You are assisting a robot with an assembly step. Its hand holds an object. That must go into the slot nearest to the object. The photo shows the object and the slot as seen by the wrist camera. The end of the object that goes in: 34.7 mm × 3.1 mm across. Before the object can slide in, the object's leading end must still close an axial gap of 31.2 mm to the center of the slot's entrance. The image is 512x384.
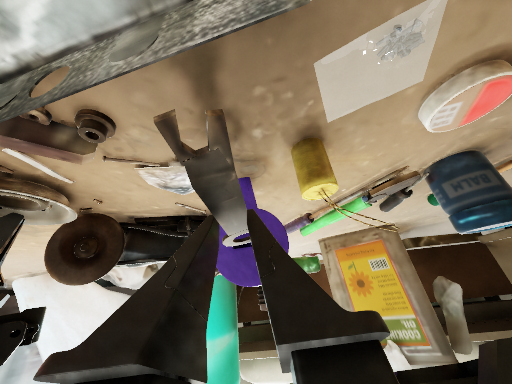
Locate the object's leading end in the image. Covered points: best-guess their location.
[247, 241]

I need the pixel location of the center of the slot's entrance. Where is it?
[249, 243]

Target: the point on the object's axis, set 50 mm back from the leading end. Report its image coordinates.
[239, 224]

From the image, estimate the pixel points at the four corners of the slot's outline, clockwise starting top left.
[232, 242], [266, 237], [267, 244], [232, 249]

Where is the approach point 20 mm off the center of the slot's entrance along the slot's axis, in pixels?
[247, 239]

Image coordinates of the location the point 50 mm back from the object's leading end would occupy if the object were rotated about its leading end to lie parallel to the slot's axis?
[238, 225]

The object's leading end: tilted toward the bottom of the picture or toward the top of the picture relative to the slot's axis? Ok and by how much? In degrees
down, 1°

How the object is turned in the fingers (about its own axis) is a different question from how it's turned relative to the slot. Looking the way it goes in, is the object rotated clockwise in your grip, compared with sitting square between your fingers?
No

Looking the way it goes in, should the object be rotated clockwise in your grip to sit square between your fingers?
Yes

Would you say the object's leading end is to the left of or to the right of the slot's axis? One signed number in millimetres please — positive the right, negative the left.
+1.7

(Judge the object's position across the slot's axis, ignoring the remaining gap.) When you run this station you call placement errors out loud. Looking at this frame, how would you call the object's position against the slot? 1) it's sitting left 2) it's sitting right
2

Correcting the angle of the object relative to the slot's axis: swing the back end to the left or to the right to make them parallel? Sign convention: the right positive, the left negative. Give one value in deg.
-1

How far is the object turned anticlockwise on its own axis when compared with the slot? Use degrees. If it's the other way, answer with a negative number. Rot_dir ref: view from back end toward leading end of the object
+11

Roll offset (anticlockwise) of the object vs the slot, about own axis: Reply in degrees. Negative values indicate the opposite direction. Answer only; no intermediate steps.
+11

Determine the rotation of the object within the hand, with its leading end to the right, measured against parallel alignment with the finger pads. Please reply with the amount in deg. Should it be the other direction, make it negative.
0

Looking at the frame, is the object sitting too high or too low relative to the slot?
Too low
